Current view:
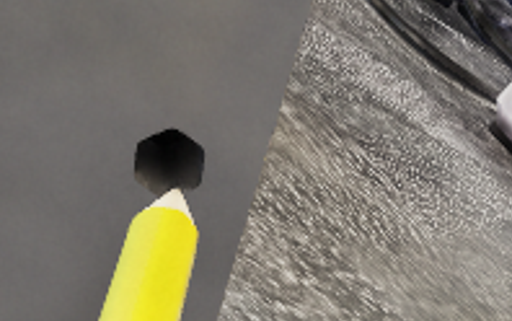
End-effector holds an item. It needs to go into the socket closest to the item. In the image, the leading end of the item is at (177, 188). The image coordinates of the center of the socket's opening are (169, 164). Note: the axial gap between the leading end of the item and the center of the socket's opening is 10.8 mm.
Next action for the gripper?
Tilt the item's tail end 7° right and 2° away from the camera, pivoting on its leading end. Shift the item 0.8 mm left and 1.6 mm away from the camera. Then guide it straight in.
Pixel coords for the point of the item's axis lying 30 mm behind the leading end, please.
(144, 304)
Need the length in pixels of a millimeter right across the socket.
8.8
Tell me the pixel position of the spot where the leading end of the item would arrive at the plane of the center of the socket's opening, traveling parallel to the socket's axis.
(175, 150)
